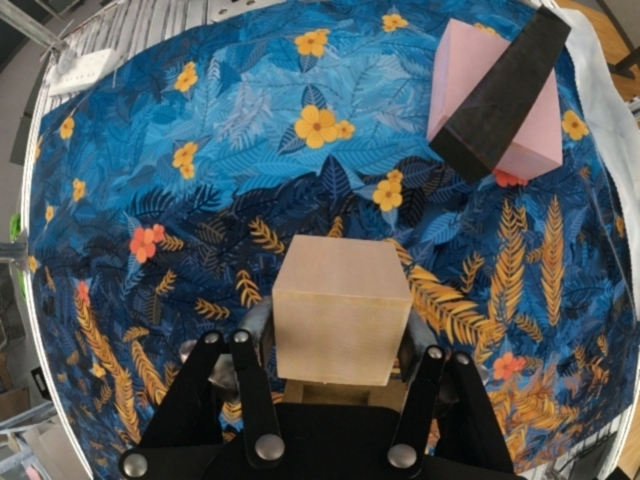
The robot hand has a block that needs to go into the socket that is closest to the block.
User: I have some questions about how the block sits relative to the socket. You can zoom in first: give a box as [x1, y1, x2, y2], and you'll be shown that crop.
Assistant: [180, 130, 530, 480]
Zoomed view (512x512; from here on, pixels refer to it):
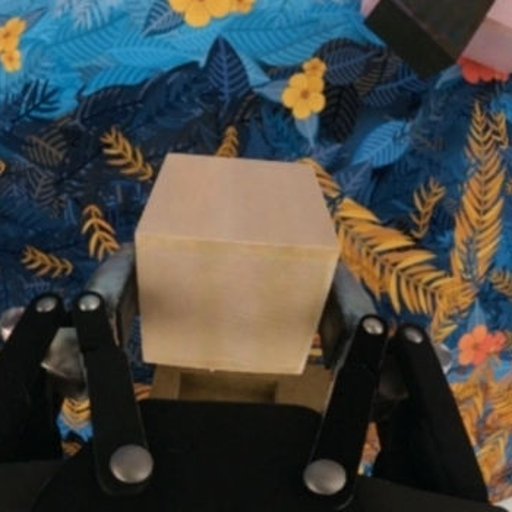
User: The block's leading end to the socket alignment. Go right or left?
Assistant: Right
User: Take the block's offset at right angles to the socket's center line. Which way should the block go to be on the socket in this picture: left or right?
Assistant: right
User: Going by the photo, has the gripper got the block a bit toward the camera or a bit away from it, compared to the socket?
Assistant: A bit toward the camera, 7.4 mm.
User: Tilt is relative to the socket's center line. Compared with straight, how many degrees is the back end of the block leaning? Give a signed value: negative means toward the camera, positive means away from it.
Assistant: -2°
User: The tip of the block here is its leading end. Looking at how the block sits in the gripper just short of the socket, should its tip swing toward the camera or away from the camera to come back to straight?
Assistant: Its tip should swing 2° toward the camera.
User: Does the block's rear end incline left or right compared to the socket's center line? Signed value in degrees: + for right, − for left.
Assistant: +1
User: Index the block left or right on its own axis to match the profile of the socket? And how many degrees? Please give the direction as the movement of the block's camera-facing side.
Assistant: 1° left
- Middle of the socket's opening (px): [225, 416]
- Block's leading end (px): [226, 316]
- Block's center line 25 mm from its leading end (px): [231, 271]
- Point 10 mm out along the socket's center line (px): [227, 407]
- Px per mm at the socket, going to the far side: 1.4
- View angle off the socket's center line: 33°
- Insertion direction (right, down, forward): [-0.05, 0.93, 0.38]
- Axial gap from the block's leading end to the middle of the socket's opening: 89.4 mm
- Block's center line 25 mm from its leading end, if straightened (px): [230, 270]
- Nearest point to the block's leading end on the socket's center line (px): [241, 306]
